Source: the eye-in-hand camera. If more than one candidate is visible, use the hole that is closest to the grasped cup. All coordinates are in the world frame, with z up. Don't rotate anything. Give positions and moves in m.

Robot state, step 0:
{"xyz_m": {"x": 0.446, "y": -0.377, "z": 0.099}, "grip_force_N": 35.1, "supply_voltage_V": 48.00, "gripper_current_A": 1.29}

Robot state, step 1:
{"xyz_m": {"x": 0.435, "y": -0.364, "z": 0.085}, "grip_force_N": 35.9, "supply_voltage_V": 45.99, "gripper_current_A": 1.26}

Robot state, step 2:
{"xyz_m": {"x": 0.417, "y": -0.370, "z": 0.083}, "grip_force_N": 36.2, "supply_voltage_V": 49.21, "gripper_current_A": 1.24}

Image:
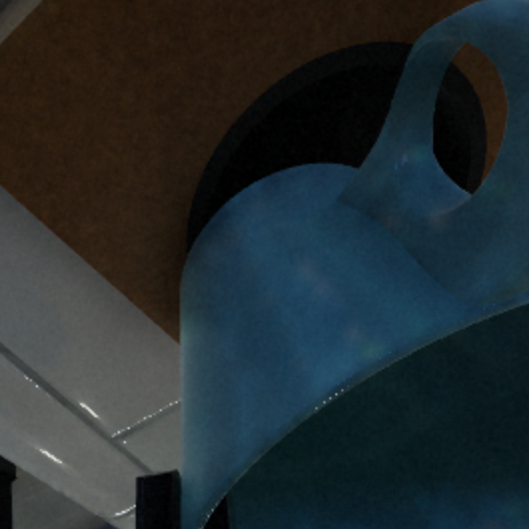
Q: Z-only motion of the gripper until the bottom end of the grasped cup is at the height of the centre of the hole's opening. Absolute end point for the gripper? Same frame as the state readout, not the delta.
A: {"x": 0.417, "y": -0.370, "z": 0.082}
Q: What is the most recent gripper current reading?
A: 1.24 A
